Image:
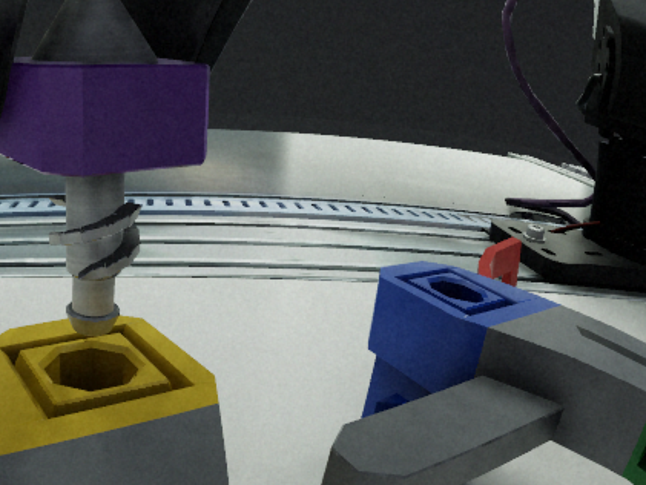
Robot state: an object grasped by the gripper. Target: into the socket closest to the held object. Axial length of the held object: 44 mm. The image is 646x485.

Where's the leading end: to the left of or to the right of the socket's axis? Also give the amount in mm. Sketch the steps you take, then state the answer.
Leading end at [92, 328], socket at [91, 363]
Gap along the axis ≈ 5.1 mm
Pushed straight in, it lands at [92, 362]
Its miss has a component of 1.1 px right
Scale that way ≈ 7.4 px/mm
Offset = 1.1 / 7.4 = 0.1 mm
Answer: 0.1 mm right

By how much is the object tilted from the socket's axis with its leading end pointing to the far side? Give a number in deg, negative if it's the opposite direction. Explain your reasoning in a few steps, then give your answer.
If it were straight, the object would be seen about 65° from end-on
It's seen about 62° from end-on
Its top leans 65 - 62 = 3° to the near side, so its leading end points to the far side
Answer: 3

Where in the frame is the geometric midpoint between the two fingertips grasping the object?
[95, 108]

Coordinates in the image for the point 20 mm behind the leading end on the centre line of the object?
[95, 178]

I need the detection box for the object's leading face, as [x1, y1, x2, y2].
[68, 317, 115, 339]

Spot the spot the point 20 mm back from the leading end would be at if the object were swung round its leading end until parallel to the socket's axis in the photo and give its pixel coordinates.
[89, 176]

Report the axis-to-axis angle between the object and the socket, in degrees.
4
